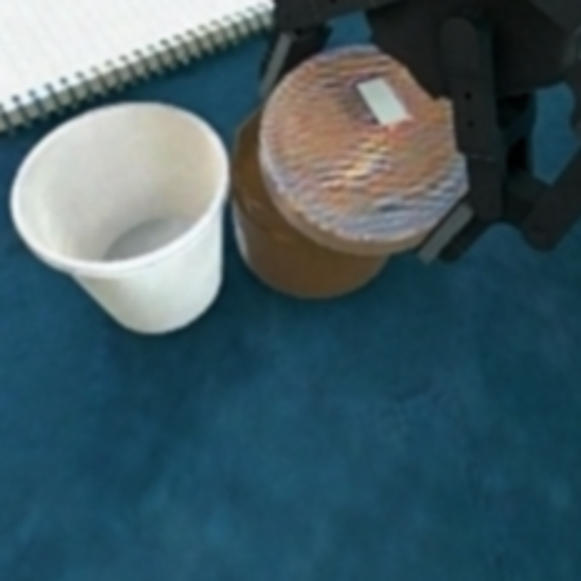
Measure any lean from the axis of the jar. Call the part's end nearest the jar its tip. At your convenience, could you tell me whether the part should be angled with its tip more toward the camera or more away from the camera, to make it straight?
Toward

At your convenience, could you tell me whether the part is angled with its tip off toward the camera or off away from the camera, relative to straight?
Away

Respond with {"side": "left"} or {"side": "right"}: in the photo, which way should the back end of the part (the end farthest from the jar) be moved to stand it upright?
{"side": "left"}

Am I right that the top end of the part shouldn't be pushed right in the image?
Yes

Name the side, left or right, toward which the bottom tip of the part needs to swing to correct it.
right

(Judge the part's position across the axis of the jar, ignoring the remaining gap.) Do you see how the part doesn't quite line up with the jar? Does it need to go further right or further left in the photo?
It needs to go further left.

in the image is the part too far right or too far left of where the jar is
too far right

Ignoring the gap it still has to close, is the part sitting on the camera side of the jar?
Yes

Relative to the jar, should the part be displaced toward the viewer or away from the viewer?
Away from the viewer
